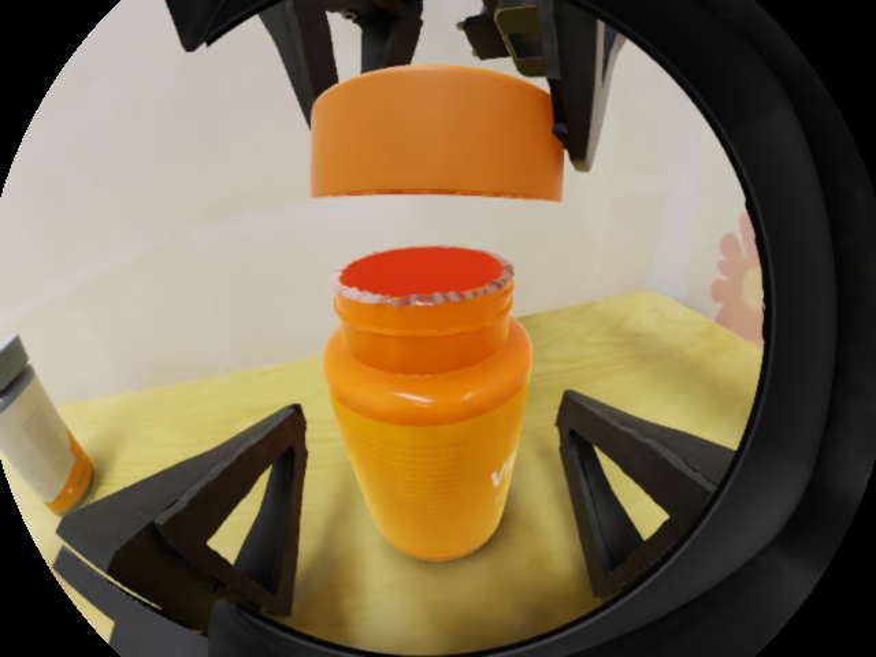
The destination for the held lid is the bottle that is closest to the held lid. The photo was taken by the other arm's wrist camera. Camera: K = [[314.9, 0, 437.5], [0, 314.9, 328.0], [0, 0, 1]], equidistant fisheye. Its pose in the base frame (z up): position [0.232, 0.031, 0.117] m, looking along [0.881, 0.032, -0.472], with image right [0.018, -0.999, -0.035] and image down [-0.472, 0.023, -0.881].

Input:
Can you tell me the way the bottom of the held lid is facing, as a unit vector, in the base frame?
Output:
[-0.07, 0.06, -1.00]

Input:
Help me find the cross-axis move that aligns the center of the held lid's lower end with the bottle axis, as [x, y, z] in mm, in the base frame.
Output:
[0.1, 3.5, 0.0]

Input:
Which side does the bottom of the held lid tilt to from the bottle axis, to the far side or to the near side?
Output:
Near side

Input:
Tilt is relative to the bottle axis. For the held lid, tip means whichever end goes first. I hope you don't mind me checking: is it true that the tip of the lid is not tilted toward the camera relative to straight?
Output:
No

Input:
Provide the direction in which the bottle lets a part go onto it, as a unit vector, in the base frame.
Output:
[0.00, 0.00, -1.00]

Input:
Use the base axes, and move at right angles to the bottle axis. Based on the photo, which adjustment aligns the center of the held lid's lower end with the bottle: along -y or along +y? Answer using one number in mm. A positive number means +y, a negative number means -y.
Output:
+4

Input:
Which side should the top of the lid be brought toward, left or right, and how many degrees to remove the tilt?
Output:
Left, 3°

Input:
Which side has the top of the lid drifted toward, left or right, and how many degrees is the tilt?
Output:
Right, 3°

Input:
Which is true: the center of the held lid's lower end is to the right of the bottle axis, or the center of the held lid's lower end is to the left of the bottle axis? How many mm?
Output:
Right, 4 mm
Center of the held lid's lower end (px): (436, 194)
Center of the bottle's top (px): (422, 264)
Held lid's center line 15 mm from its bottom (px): (437, 124)
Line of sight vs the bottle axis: 74°
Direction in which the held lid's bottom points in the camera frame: [-0.02, 0.91, 0.41]
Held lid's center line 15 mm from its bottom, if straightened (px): (433, 123)
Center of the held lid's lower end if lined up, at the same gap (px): (418, 194)
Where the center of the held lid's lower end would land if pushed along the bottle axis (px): (438, 264)
